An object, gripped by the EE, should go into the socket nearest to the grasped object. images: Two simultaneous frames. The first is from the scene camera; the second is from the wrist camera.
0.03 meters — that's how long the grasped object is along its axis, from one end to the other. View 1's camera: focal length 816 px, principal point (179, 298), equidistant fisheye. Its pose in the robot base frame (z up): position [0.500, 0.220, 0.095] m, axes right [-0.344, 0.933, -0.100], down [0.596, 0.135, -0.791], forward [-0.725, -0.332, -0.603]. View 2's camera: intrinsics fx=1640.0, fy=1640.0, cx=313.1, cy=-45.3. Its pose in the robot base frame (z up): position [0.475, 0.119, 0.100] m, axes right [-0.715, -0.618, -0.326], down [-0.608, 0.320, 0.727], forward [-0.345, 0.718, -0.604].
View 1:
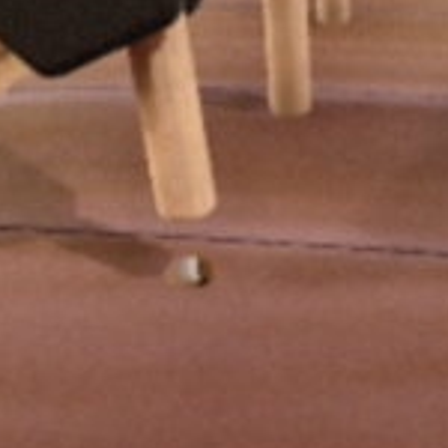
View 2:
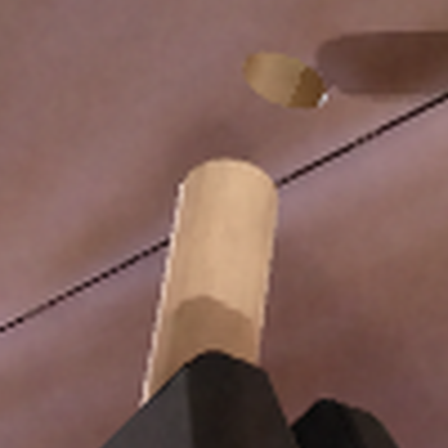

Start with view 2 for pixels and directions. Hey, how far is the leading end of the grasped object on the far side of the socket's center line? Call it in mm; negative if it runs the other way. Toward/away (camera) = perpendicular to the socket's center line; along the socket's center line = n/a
0
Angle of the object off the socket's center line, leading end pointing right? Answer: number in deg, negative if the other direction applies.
-13
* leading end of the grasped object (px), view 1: (188, 212)
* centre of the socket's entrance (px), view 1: (190, 272)
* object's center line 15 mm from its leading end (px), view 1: (160, 58)
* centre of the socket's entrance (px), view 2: (284, 81)
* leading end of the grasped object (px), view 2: (232, 180)
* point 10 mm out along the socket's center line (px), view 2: (225, 217)
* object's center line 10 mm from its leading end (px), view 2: (206, 339)
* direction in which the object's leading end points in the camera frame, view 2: [0.10, -0.77, 0.63]
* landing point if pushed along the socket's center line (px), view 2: (275, 81)
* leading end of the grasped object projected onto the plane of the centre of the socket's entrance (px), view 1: (195, 274)
